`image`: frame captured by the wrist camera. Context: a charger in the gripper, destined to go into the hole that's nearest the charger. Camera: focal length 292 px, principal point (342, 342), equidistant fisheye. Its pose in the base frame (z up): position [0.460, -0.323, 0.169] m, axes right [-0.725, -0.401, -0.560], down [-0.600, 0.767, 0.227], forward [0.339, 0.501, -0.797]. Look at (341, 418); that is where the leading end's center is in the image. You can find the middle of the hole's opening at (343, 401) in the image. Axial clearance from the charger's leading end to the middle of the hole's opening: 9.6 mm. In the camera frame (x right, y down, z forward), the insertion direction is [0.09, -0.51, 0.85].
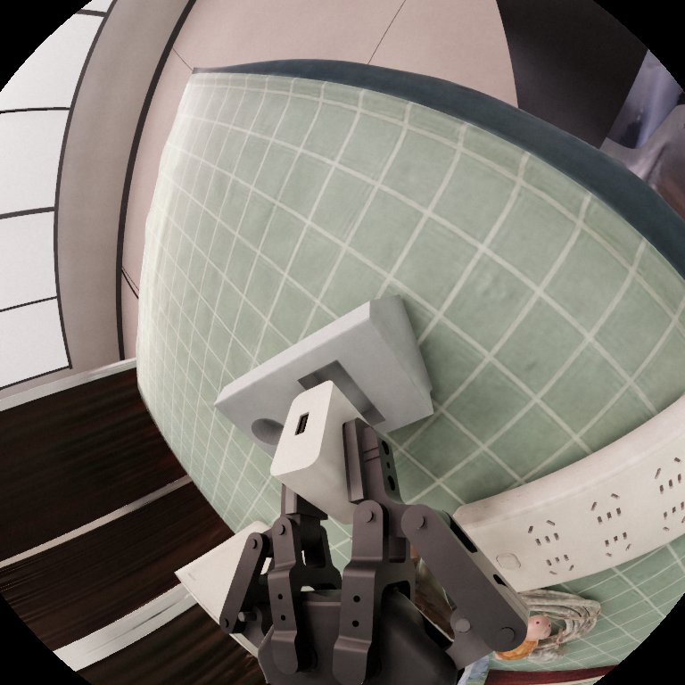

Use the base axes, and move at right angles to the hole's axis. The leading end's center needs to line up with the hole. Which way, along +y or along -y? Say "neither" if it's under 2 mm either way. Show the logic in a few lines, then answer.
Move right ≈ -0.1 mm, along [-0.80, -0.32, -0.50]
Move farther from the camera ≈ -3.2 mm, along [-0.27, 0.95, -0.17]
y: -0.1 × -0.32 + -3.2 × 0.95 = -3.0 mm
Answer: -y
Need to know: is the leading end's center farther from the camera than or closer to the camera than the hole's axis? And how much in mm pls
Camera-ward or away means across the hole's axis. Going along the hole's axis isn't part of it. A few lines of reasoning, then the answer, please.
Leading end at (341, 418), hole at (343, 401)
Gap along the axis ≈ 9.6 mm
Pushed straight in, it lands at (343, 405)
Its miss has a component of 4.2 px farther from the camera
Scale that way ≈ 1.31 px/mm
Offset = 4.2 / 1.31 = 3.2 mm
Answer: 3.2 mm farther
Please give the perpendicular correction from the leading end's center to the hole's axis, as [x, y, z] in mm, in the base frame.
[1.0, -3.0, 0.6]
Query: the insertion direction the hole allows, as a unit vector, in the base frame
[0.53, 0.00, -0.85]
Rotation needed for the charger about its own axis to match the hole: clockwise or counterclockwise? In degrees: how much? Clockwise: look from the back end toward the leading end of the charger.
0 degrees
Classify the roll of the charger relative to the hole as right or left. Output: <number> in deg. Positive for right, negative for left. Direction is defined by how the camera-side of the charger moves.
0
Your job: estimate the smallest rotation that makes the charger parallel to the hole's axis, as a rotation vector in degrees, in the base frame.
[0, 0, 0]
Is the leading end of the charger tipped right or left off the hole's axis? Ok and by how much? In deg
0 degrees
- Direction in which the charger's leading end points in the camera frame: [0.10, -0.51, 0.85]
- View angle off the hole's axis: 43 degrees
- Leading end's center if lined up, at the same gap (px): (341, 413)
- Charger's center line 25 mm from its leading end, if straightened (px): (336, 455)
